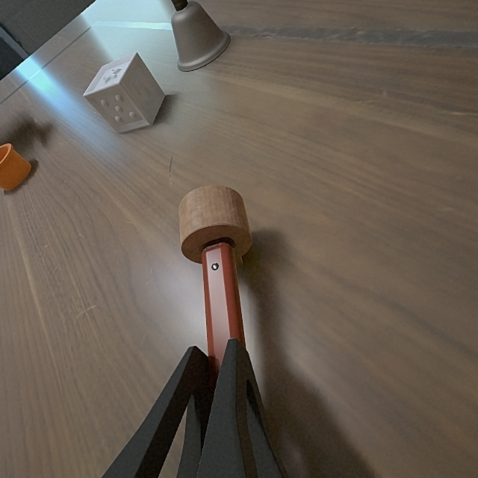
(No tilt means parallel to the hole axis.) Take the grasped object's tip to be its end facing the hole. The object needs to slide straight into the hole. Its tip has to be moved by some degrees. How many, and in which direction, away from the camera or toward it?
7 degrees, away from the camera.
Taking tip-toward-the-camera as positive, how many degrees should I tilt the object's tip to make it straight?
-7 degrees
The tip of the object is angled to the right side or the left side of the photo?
It is angled to the right side.
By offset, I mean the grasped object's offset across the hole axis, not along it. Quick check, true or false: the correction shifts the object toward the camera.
False
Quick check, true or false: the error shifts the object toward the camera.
True
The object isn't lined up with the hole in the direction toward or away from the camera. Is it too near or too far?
Too near
